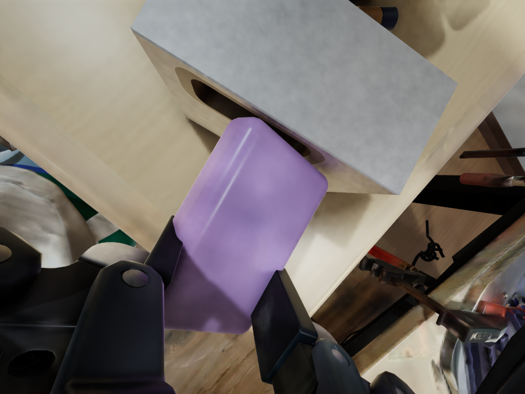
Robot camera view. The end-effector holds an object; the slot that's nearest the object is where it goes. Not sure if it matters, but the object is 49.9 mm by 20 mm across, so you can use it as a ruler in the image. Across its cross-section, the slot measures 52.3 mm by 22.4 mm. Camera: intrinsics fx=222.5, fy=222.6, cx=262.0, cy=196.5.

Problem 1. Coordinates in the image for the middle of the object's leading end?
(288, 149)
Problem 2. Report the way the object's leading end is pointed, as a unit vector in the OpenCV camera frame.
[0.50, -0.87, 0.03]
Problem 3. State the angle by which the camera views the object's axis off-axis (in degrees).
75 deg
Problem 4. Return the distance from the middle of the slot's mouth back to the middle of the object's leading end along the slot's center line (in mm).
2.1 mm
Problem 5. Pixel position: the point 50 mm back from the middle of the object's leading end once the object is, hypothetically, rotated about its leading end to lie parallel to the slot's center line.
(228, 258)
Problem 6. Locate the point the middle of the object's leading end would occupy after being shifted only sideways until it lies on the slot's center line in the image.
(249, 128)
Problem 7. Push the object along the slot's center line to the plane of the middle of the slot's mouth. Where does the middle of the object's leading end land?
(290, 144)
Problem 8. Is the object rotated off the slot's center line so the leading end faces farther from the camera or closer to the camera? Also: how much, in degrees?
0 deg
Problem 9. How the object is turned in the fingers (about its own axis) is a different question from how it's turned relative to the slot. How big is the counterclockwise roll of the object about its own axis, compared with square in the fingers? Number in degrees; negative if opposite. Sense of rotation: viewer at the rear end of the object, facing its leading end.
-19
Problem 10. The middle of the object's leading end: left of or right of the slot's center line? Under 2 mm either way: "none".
Right
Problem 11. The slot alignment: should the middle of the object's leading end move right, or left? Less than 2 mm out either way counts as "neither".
Left
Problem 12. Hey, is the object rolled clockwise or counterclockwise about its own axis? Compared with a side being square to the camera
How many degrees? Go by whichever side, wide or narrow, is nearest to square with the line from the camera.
Clockwise, 36 deg
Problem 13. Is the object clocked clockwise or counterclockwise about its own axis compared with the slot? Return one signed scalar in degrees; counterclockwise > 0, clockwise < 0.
-27
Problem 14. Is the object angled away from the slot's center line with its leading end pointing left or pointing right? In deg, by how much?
Right, 1 deg
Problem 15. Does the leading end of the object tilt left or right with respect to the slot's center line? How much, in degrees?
Right, 1 deg
